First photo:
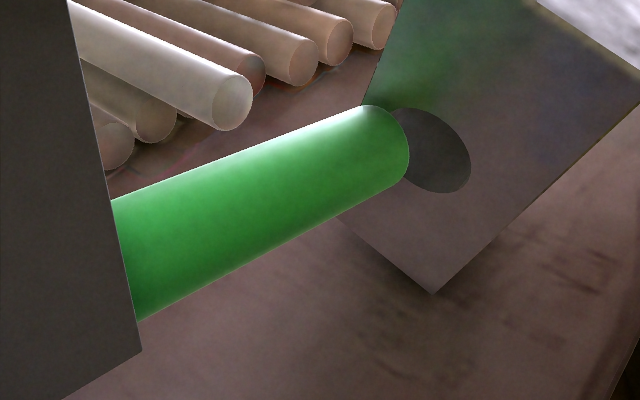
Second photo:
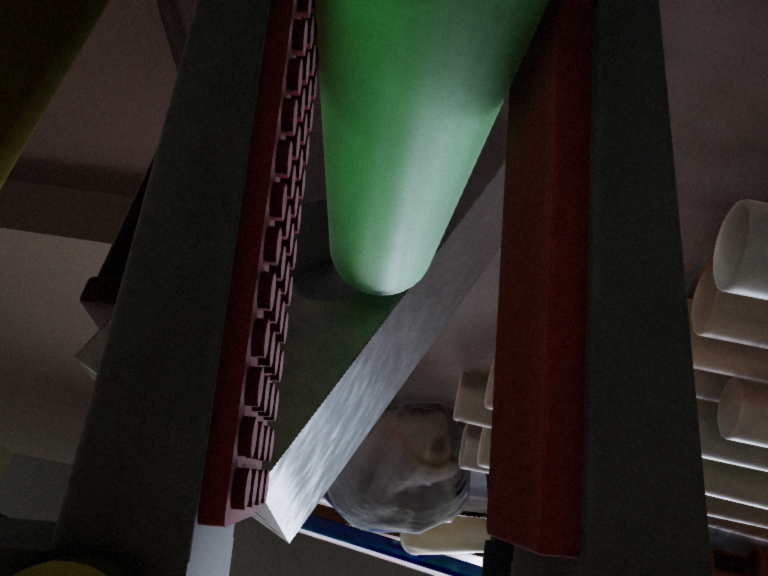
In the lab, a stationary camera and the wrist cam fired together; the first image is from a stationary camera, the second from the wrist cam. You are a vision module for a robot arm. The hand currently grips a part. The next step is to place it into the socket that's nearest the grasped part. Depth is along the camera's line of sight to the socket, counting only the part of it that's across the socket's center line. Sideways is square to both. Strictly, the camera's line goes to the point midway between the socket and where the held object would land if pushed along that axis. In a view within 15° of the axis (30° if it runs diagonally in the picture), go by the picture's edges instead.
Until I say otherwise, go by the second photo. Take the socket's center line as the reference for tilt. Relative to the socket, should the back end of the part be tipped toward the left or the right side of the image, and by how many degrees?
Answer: Toward the left side, 2 degrees
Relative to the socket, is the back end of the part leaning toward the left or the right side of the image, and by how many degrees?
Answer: Toward the right side, 2 degrees
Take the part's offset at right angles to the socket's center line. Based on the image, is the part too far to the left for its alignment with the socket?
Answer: No
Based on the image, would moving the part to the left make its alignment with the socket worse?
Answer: No
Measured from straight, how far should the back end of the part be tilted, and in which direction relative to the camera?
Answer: 18°, away from the camera
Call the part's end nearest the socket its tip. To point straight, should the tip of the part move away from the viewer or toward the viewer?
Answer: toward
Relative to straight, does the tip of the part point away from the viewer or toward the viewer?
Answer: away
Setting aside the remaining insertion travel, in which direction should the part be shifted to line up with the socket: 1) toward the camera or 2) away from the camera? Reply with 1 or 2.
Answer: 2
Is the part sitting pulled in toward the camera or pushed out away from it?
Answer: Pulled in toward the camera, 2.7 mm.
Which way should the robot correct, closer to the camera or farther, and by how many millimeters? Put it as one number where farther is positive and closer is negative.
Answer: +2.7 mm
